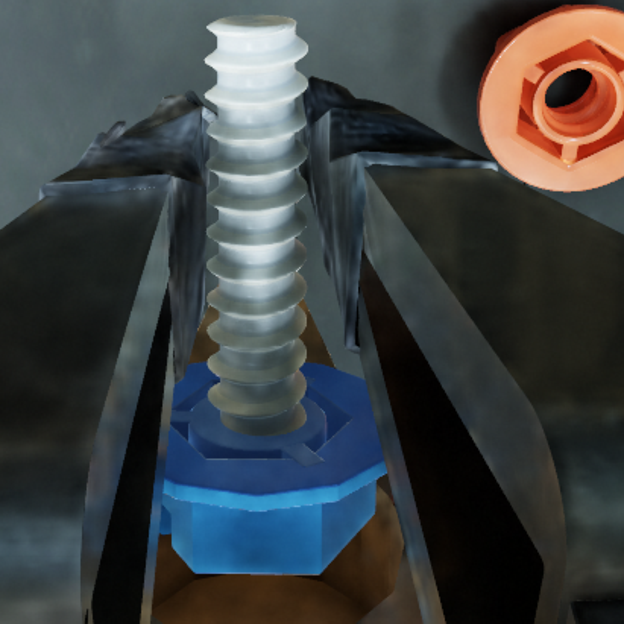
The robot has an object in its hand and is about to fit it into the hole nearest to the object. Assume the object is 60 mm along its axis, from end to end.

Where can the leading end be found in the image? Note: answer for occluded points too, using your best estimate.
[257, 517]
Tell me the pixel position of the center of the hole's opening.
[258, 534]
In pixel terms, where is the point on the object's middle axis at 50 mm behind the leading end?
[256, 110]
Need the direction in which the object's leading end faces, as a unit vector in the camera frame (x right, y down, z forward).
[0.01, 0.98, 0.18]
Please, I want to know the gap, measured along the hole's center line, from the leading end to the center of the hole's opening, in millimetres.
3.9 mm
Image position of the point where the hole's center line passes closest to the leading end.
[258, 508]
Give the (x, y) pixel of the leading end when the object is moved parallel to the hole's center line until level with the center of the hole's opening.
[257, 543]
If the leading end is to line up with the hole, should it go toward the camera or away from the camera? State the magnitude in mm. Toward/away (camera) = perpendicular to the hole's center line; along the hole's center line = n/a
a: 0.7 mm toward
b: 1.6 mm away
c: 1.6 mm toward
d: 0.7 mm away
b
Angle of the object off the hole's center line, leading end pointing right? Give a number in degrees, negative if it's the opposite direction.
0
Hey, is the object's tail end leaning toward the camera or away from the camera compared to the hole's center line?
away
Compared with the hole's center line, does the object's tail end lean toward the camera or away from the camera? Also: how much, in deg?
away, 10°
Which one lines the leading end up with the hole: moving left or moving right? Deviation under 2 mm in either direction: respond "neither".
neither
